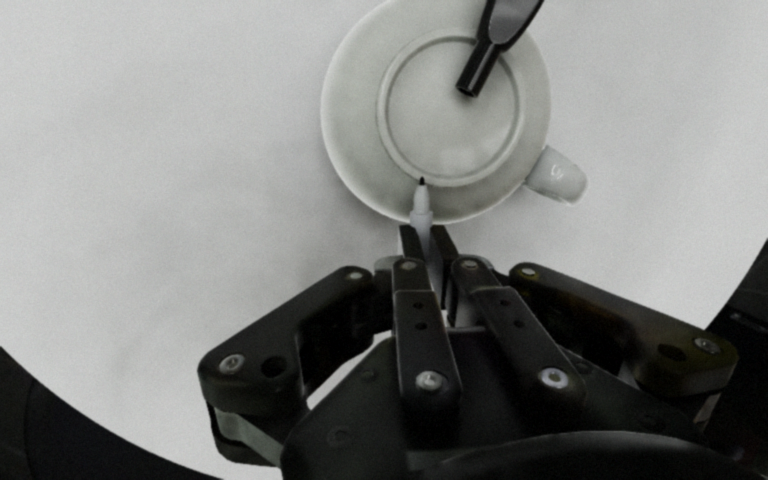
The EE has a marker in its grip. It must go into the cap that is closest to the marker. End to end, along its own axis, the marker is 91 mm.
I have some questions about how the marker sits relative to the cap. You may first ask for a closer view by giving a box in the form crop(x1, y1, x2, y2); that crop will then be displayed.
crop(300, 50, 540, 290)
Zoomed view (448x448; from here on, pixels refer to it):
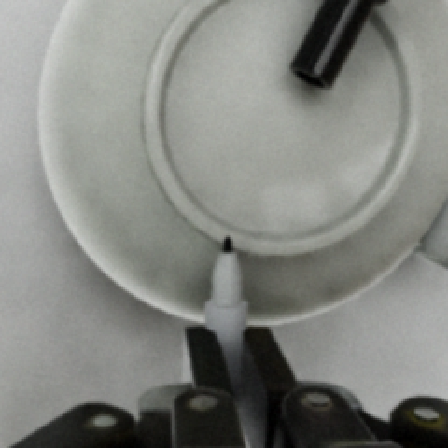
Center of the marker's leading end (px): (228, 234)
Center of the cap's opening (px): (309, 78)
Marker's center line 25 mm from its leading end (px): (225, 339)
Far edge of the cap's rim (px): (308, 82)
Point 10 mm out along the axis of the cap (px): (286, 122)
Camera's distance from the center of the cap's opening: 16.6 cm
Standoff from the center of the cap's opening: 37 mm
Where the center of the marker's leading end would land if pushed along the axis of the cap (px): (307, 82)
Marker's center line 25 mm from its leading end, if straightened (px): (178, 330)
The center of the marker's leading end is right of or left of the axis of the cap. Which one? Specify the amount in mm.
0 mm
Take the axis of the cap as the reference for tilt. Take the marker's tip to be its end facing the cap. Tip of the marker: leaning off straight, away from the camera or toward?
Toward
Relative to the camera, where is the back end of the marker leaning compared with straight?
Away from the camera
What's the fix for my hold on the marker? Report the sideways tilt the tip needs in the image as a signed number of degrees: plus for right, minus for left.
26.2°
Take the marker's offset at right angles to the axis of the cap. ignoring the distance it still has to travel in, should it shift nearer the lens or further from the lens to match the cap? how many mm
nearer the lens, 4 mm
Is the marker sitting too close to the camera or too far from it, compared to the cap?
Too far
